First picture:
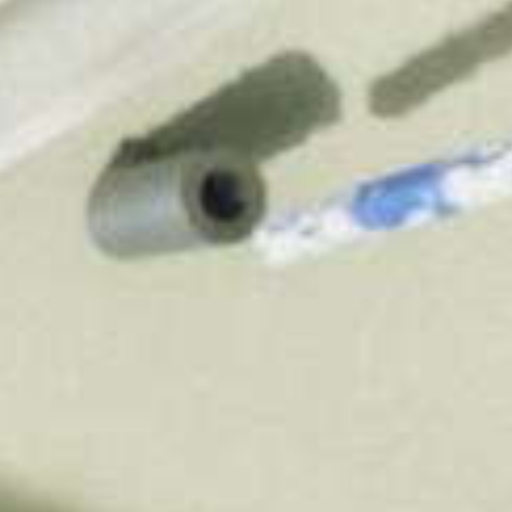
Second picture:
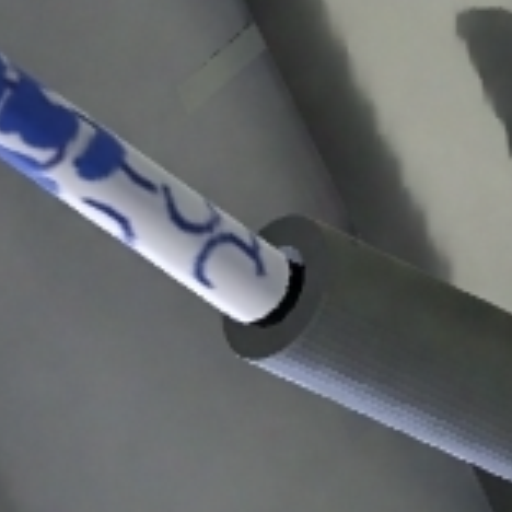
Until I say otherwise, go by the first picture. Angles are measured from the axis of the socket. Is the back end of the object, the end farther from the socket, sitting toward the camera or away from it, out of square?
Away from it
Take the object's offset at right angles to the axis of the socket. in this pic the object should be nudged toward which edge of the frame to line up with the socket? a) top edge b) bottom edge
a
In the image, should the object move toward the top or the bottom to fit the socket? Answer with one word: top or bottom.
top
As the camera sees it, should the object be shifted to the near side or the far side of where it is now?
the near side
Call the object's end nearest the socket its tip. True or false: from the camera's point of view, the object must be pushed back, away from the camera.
False
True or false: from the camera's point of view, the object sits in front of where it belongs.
False
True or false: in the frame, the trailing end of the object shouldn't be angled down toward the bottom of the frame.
False
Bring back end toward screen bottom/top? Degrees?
Toward screen bottom, 5°
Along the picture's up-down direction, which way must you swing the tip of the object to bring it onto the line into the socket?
Upward
